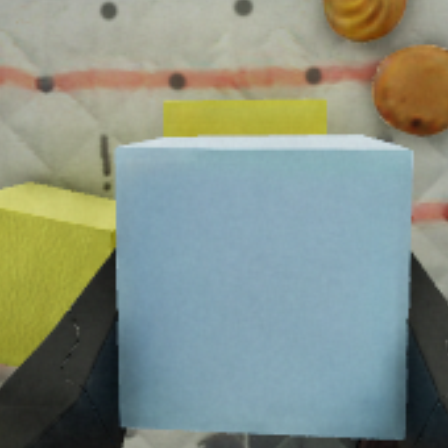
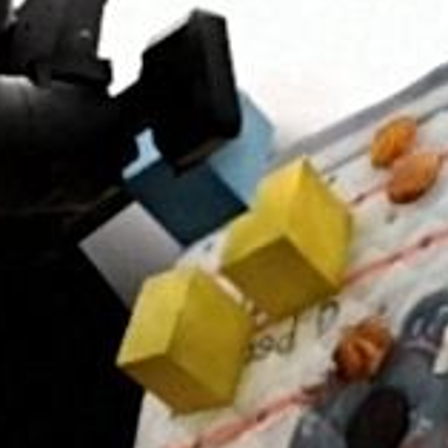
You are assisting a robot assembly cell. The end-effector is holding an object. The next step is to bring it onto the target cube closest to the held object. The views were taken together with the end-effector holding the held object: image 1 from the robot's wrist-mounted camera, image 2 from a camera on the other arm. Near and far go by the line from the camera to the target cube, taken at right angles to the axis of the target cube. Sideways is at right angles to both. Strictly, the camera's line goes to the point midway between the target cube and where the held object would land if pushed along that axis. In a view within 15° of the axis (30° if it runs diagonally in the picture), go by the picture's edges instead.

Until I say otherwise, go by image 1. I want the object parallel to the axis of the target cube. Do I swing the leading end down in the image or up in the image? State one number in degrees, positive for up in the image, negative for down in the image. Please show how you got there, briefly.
Leading end at (263, 232)
50 mm back along its center line: (261, 281)
If it were straight, that would be at (262, 276)
The difference has a component of 5.7 px down in the image
At about 4.43 px/mm, that's 5.7 / 4.43 = 1.3 mm
Its back end leans asin(1.3 / 50) = 1° that way, so its leading end points up in the image
Answer: -1
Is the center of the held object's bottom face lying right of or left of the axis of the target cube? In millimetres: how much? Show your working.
Leading end at (263, 232), target cube at (244, 180)
Gap along the axis ≈ 34.0 mm
Pushed straight on, it lands at (263, 215)
Its miss has a component of 19.4 px right
Scale that way ≈ 2.68 px/mm
Offset = 19.4 / 2.68 = 7.2 mm
Answer: 7.2 mm right
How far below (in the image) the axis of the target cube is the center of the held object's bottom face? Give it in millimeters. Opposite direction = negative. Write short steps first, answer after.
Leading end at (263, 232), target cube at (244, 180)
Gap along the axis ≈ 34.0 mm
Pushed straight on, it lands at (263, 215)
Its miss has a component of 34.8 px down in the image
Scale that way ≈ 2.66 px/mm
Offset = 34.8 / 2.66 = 13.1 mm
Answer: 13.1
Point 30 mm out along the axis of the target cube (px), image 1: (240, 189)
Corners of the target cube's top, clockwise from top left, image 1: (161, 99), (328, 98), (327, 261), (163, 260)
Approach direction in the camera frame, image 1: [0.05, -0.06, 1.00]
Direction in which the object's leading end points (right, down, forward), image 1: [0.05, -0.08, 1.00]
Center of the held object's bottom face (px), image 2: (229, 188)
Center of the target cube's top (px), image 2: (259, 212)
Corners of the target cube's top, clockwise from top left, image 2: (236, 192), (305, 154), (285, 233), (216, 271)
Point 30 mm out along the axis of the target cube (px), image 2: (230, 180)
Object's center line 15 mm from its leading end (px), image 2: (213, 171)
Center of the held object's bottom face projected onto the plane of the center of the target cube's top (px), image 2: (263, 224)
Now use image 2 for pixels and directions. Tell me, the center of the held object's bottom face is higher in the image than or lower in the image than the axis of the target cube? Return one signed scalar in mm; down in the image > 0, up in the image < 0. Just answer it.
3.6
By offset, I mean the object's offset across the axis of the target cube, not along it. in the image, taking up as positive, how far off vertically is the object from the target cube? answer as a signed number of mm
-3.6 mm
